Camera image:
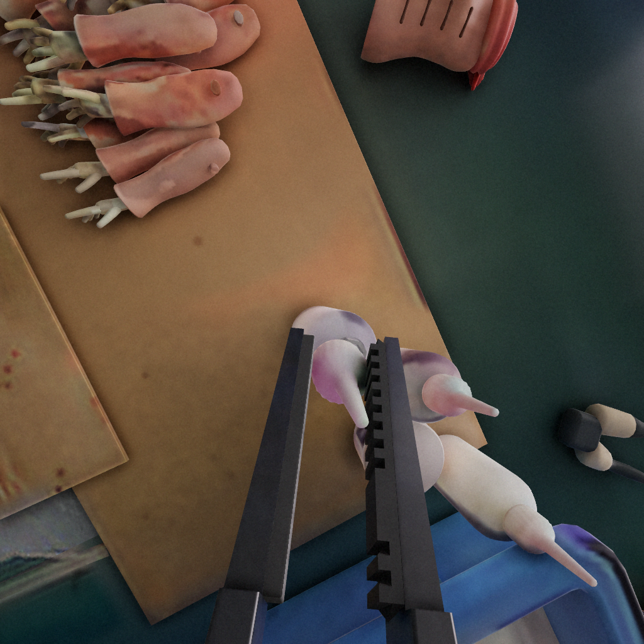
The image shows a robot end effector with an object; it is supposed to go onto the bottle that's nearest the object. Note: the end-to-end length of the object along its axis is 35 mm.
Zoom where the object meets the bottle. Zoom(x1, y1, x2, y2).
zoom(250, 300, 390, 440)
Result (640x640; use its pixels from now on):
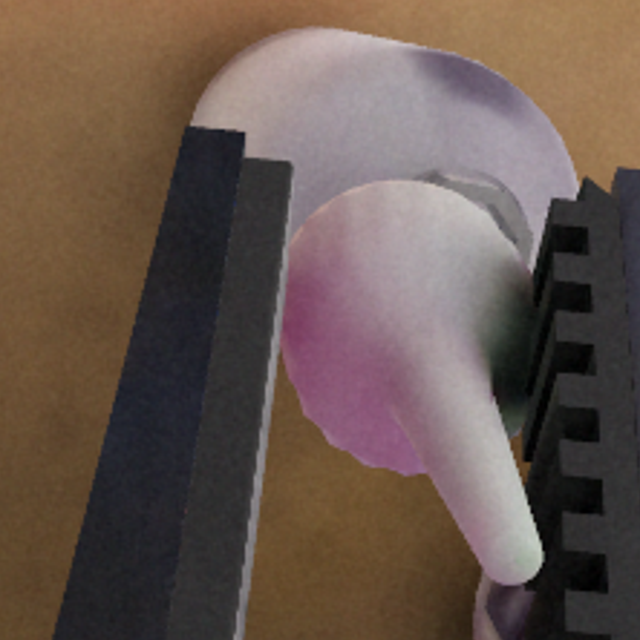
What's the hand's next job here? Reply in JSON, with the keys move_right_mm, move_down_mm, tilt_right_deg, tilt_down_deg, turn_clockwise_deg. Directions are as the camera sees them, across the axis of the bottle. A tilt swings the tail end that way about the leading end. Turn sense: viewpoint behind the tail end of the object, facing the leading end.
{"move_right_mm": 10.0, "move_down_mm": 1.8, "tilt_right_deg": 0, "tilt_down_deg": -9, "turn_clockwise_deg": 0}
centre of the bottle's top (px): (462,252)
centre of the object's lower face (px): (394,295)
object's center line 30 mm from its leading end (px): (483,507)
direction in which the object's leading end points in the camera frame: [-0.10, -0.21, 0.97]
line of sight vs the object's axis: 21°
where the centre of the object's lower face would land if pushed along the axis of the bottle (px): (346,232)
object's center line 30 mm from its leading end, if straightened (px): (485,414)
